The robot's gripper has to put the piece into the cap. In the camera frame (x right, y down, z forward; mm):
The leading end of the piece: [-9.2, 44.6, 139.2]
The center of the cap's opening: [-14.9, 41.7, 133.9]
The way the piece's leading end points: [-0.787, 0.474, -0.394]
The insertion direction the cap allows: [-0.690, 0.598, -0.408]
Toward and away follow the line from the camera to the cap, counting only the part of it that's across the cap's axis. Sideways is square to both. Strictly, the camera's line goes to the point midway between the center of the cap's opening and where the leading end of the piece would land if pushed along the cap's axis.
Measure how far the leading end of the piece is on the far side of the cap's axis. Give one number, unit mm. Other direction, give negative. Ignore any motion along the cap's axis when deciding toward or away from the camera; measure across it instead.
4.8
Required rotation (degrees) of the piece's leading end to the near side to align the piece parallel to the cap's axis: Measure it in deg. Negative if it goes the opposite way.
-1
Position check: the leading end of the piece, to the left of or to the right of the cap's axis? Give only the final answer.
right
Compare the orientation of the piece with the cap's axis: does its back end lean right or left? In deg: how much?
9 degrees right
